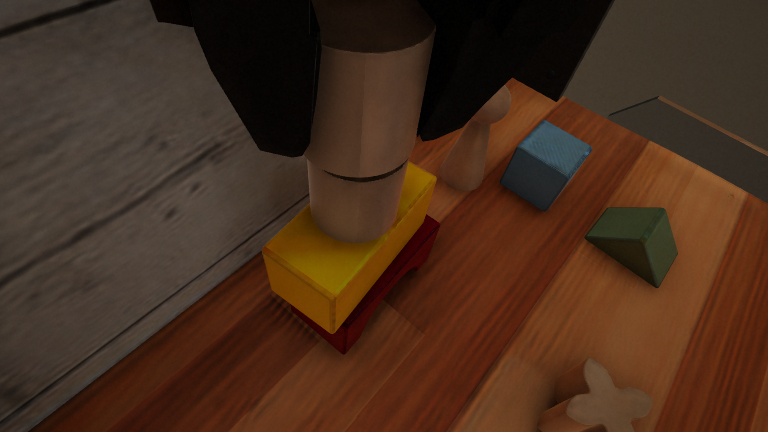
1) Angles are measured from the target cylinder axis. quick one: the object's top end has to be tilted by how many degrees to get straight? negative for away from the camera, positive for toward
+3°
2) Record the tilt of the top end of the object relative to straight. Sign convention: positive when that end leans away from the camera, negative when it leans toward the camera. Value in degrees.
3°
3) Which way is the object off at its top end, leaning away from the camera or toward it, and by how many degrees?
Away from the camera, 3°
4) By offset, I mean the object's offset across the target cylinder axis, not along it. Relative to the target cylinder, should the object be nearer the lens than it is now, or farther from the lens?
Farther
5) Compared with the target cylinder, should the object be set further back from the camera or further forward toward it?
Further back
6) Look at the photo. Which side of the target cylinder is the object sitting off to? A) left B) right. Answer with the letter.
A
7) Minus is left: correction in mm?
1 mm
